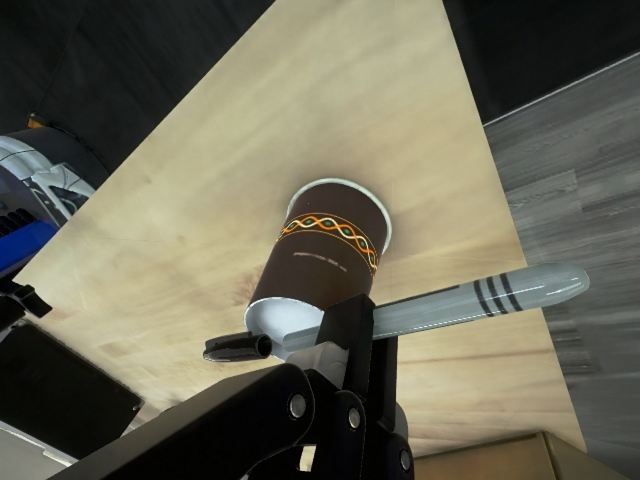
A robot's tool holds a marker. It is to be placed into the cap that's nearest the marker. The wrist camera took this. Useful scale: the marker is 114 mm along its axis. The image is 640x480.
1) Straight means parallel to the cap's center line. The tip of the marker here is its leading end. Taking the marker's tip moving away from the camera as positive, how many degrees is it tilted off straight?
10°

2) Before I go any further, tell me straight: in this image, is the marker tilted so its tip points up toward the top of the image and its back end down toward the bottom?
No

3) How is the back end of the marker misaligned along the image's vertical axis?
Tilted up

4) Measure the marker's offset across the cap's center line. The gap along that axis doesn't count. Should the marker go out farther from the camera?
Yes

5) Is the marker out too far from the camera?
No

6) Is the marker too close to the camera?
Yes.
